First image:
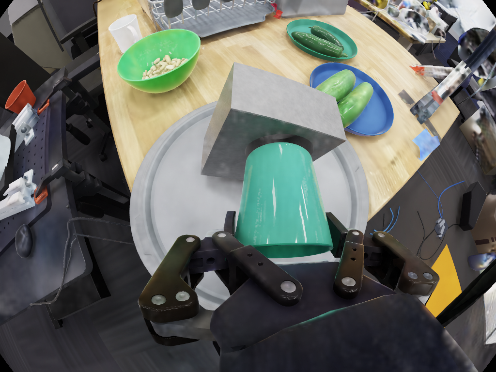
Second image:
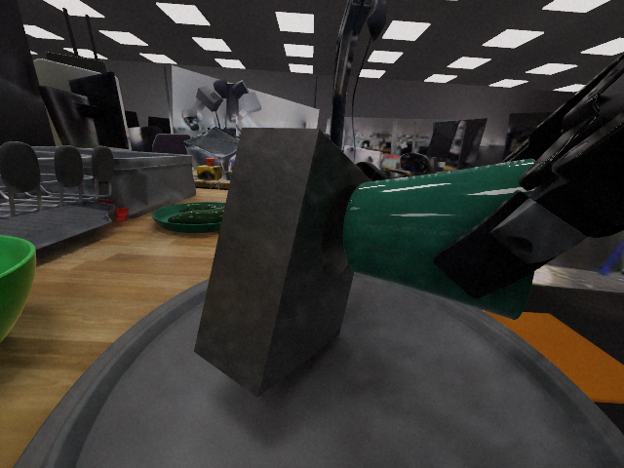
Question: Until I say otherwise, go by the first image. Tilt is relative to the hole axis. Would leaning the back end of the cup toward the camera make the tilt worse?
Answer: Yes
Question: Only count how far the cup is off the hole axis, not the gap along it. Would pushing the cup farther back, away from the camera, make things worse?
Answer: No
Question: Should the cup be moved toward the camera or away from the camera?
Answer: away from the camera
